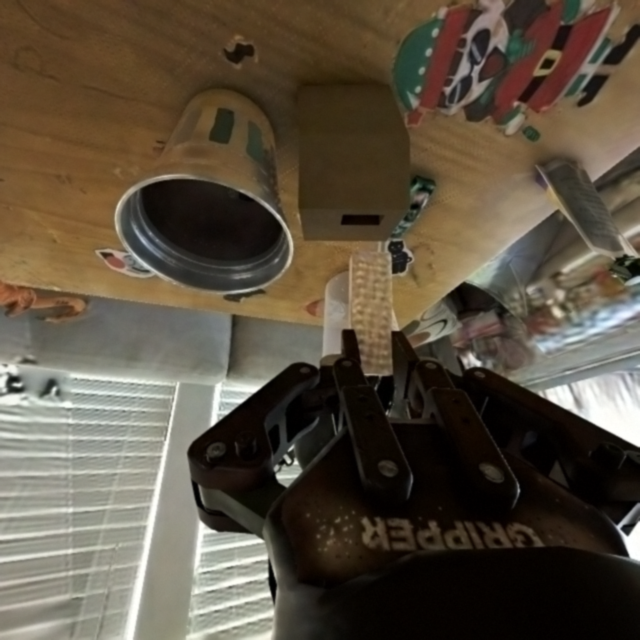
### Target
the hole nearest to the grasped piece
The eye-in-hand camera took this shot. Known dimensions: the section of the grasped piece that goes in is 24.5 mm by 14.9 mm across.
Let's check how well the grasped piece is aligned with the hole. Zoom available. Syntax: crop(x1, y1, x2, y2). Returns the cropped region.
crop(230, 140, 460, 370)
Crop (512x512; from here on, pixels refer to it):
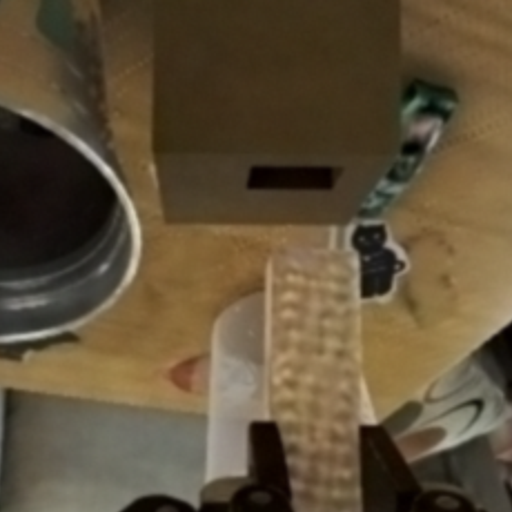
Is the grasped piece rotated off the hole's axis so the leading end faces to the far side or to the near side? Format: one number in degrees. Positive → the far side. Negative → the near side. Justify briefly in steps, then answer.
If it were straight, the grasped piece would be seen about 75° from end-on
It's seen about 65° from end-on
Its tail end leans 75 - 65 = 10° to the near side, so its leading end points to the far side
=> 10
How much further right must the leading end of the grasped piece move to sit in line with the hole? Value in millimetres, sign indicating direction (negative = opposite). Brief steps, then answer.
Leading end at (310,259), hole at (293,178)
Gap along the axis ≈ 25.4 mm
Pushed straight in, it lands at (310,173)
Its miss has a component of 17.5 px right
Scale that way ≈ 3.45 px/mm
Offset = 17.5 / 3.45 = 5.1 mm
=> -5.1
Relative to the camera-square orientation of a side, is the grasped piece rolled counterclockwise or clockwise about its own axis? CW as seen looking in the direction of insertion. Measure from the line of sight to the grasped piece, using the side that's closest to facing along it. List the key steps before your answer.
Across its leading end, its midline runs from (268,257) to (352,261)
Square to the camera, that would run from (268,261) to (354,258)
So it's rolled about 11° clockwise
=> Clockwise
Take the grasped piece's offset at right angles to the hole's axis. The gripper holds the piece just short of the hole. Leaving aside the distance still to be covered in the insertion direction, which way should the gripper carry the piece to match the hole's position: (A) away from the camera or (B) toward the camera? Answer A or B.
A
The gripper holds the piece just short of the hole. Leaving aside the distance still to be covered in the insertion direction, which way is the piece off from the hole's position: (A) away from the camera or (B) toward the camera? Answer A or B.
B
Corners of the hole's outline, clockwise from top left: (250,165), (345,166), (332,189), (246,189)
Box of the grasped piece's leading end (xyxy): [265, 246, 359, 272]
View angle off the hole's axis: 68 degrees
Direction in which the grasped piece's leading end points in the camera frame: [0.04, -0.97, 0.22]
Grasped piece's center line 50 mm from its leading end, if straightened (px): (310,432)
